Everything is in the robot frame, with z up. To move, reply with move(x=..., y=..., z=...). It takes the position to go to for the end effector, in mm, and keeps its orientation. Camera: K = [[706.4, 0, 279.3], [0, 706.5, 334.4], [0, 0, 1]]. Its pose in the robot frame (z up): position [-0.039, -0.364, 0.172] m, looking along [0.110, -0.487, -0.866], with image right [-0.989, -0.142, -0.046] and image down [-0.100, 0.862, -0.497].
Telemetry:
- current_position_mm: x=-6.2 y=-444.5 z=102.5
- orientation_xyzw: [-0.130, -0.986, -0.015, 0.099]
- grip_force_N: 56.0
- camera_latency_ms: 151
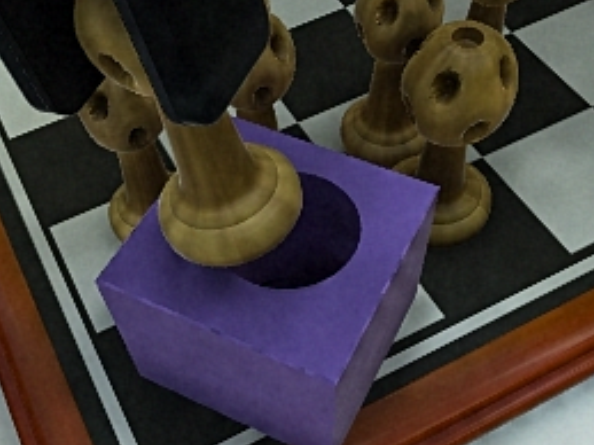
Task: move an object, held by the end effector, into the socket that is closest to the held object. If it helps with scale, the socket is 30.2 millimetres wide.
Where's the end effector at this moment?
x=-6.2 y=-444.5 z=102.5
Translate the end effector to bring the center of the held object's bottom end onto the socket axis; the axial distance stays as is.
move(x=-15.2, y=-449.8, z=102.5)
